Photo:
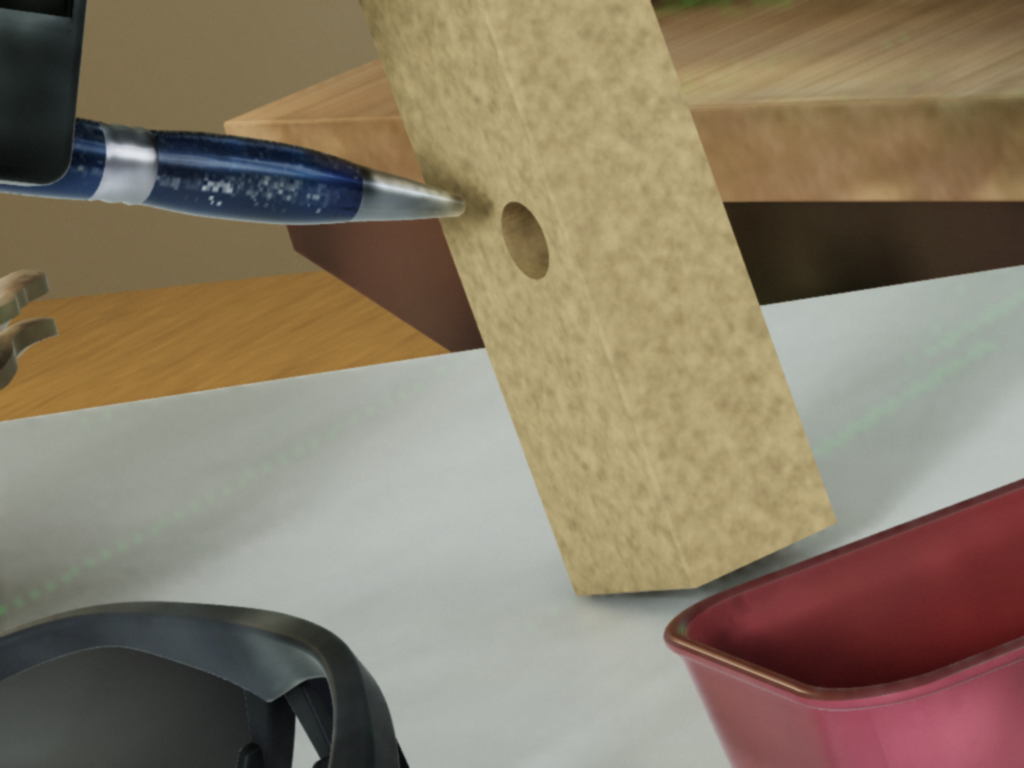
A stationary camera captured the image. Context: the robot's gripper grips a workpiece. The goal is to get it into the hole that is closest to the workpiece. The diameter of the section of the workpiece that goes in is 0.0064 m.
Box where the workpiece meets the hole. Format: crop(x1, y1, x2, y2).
crop(150, 0, 560, 410)
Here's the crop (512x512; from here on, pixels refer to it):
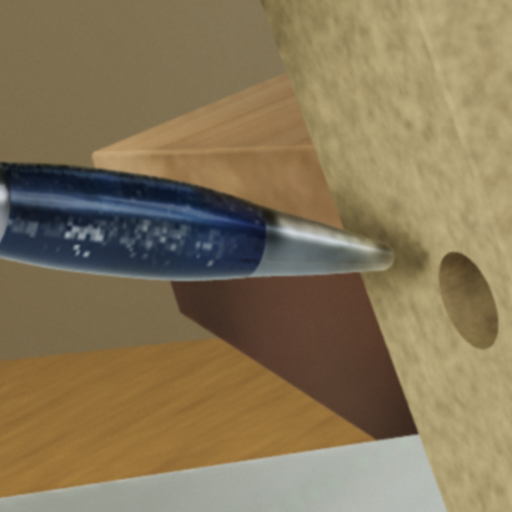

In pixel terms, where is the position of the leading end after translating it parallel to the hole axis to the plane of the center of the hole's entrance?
(432, 240)

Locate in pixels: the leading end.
(389, 257)

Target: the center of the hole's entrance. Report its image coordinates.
(468, 300)

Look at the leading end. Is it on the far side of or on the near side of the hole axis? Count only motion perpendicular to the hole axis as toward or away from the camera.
far side

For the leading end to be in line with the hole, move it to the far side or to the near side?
near side

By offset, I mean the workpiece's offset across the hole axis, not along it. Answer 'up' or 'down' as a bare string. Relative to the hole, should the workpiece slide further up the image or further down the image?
down

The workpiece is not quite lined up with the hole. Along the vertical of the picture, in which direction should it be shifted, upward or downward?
Downward

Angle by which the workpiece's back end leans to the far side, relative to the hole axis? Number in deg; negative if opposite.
-7

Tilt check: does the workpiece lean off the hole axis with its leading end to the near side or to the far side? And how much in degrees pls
7° to the far side

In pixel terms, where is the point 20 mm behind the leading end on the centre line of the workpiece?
(237, 238)

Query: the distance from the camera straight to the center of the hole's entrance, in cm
57.6 cm

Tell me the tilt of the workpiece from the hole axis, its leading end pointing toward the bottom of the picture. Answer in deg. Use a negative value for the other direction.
24

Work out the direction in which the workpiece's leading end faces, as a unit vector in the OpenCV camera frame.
[0.84, 0.08, 0.54]
